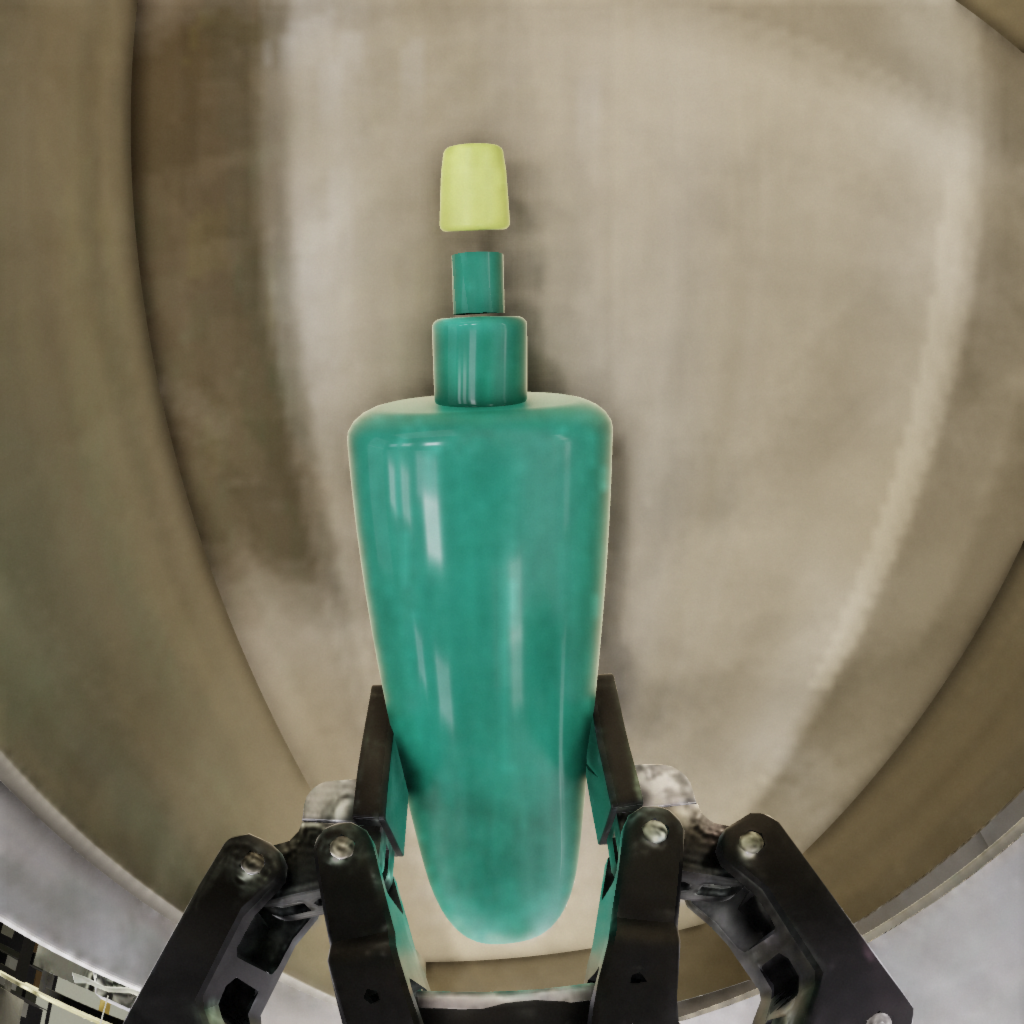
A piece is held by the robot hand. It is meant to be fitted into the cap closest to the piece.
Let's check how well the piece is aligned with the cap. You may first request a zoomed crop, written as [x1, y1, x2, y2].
[370, 190, 570, 390]
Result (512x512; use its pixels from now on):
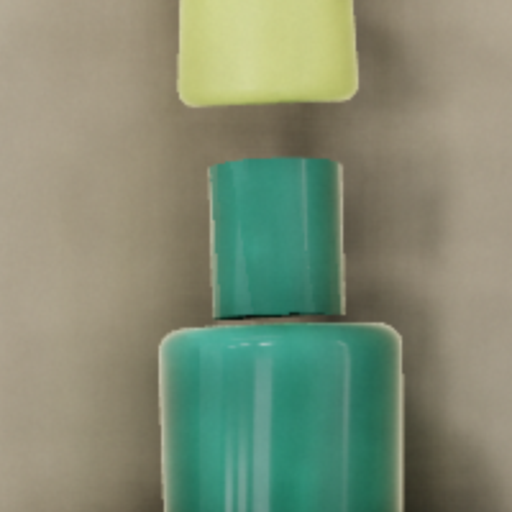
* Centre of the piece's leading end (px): x=274, y=166
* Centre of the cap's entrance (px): x=268, y=102
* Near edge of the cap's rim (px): x=268, y=102
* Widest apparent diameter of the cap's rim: 146 px
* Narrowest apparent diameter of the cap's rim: 3 px
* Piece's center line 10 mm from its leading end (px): x=278, y=314
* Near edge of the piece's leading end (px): x=274, y=157
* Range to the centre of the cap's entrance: 9.2 cm
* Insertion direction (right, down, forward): [-0.01, -0.85, -0.52]
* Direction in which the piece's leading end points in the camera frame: [-0.02, -0.94, -0.35]
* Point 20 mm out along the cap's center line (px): x=277, y=387
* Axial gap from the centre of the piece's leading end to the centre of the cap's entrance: 4.3 mm
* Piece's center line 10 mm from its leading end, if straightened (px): x=279, y=312
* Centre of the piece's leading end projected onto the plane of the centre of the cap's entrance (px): x=273, y=102
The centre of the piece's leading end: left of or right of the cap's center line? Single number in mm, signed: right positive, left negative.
0.3
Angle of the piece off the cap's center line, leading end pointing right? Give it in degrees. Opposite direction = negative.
0
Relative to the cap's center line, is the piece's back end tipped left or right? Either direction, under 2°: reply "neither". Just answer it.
neither
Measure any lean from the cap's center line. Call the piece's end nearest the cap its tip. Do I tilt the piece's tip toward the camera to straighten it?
Yes.
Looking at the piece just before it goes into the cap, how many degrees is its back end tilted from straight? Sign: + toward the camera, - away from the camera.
+11°
